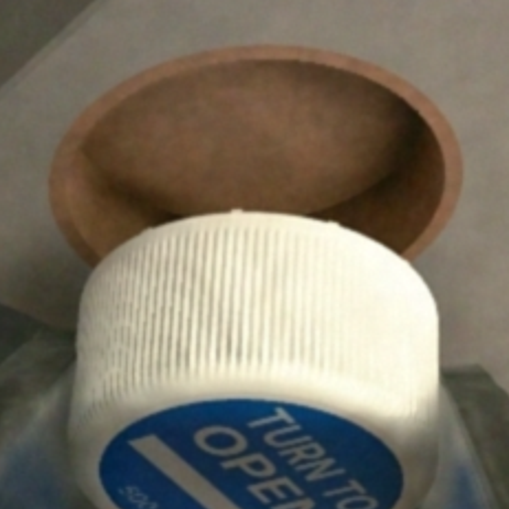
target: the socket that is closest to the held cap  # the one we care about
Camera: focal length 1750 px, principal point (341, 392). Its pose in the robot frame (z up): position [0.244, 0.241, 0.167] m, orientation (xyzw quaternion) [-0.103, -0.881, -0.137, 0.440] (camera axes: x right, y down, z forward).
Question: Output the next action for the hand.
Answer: Tilt the held cap's back end 6 degrees right, pivoting on its leading end. Shift the held cap 0.001 m right and 0.009 m towards the camera. Then guide it straight in.
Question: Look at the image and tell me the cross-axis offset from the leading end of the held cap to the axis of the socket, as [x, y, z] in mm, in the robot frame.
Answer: [3.9, -7.4, 4.2]
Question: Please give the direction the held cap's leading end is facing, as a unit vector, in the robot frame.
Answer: [-0.67, -0.61, -0.43]
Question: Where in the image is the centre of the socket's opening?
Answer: (257, 192)
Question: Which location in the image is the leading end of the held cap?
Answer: (259, 320)
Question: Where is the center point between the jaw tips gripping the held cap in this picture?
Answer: (257, 319)
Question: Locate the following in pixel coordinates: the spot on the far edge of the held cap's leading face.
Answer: (266, 415)
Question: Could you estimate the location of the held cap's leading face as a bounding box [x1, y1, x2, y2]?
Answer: [81, 208, 437, 415]
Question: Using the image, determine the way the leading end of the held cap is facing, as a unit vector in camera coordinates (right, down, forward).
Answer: [0.02, -0.84, 0.54]
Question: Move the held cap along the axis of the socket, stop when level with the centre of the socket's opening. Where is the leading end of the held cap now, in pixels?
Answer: (255, 261)
